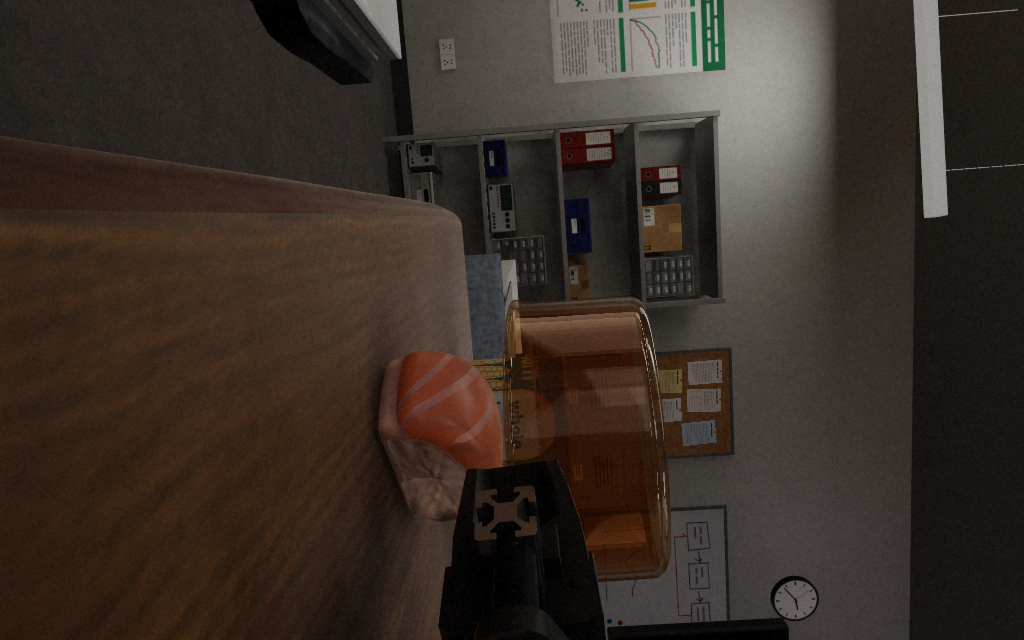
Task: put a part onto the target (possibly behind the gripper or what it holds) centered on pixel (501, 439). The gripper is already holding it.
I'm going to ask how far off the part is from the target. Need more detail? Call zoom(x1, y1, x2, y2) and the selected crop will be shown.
zoom(350, 180, 760, 590)
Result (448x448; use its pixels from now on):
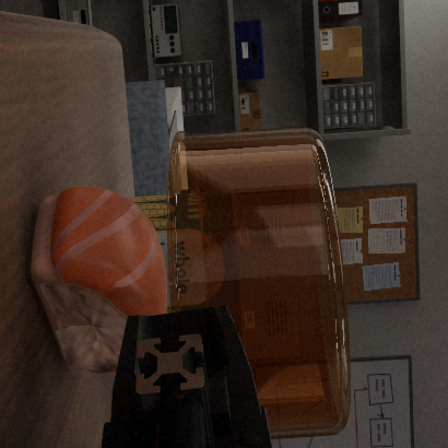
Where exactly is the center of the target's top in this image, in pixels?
(165, 283)
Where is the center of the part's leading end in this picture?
(190, 283)
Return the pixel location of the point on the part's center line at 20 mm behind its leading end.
(263, 278)
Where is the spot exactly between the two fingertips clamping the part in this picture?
(195, 391)
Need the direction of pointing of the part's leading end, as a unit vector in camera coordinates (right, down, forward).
[-0.99, 0.08, 0.12]
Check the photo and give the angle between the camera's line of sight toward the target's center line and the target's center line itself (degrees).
86 degrees
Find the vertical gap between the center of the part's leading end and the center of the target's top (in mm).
6.7 mm
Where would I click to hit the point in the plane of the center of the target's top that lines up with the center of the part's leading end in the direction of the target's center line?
(166, 284)
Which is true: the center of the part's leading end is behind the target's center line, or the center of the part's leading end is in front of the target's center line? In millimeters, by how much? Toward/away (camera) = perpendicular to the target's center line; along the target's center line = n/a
Can't tell exactly from this view: somewhere between 3.0 mm in front and 17.0 mm behind. A closer look or another angle would help.
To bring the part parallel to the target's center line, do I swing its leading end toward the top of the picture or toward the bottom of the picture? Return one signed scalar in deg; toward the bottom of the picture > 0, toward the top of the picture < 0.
0
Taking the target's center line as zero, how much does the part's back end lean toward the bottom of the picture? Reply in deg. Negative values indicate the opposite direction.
0
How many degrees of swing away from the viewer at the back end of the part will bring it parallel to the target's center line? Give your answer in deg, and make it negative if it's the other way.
5
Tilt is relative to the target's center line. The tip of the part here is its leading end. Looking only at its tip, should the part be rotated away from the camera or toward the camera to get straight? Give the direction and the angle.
Toward the camera, 5°
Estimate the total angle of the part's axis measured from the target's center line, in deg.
5 degrees
